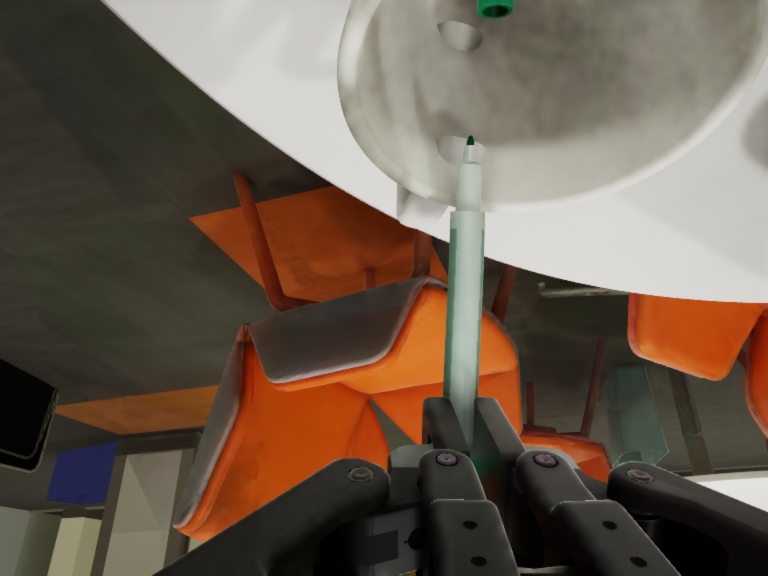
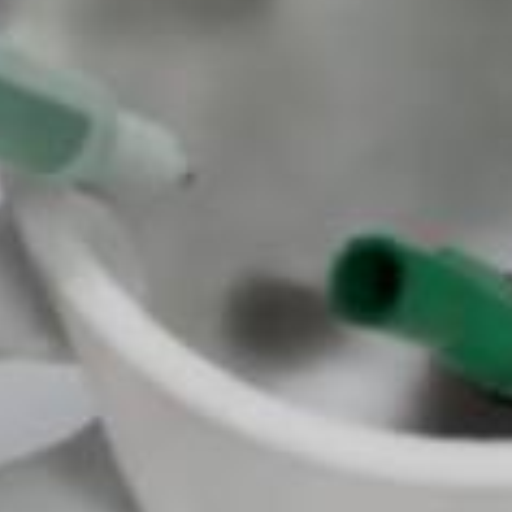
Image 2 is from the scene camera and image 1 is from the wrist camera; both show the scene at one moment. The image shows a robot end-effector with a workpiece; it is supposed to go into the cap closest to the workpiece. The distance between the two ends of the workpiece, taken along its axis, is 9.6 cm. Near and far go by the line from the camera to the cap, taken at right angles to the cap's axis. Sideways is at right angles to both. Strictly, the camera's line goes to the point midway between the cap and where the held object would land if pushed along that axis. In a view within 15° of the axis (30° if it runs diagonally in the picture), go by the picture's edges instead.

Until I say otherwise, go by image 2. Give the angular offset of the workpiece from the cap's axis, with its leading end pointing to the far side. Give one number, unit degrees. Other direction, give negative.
-1
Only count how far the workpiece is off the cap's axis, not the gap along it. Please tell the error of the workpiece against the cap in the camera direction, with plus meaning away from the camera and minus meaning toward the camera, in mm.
+5.3 mm
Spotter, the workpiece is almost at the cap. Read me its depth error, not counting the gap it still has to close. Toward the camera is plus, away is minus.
-5.3 mm
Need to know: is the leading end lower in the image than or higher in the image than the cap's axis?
Higher
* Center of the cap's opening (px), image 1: (495, 11)
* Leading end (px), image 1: (470, 135)
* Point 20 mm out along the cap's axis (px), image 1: (492, 84)
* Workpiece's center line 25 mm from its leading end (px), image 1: (467, 224)
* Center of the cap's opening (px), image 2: (369, 279)
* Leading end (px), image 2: (187, 177)
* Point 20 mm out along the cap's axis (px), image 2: (287, 247)
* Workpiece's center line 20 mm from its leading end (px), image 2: (79, 134)
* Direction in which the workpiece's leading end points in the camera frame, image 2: [0.37, 0.13, 0.92]
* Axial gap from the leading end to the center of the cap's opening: 34.3 mm
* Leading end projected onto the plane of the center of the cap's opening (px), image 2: (337, 239)
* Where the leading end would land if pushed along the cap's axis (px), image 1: (474, 10)
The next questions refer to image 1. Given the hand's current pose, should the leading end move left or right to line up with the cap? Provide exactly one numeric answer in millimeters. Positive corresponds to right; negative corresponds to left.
5.7
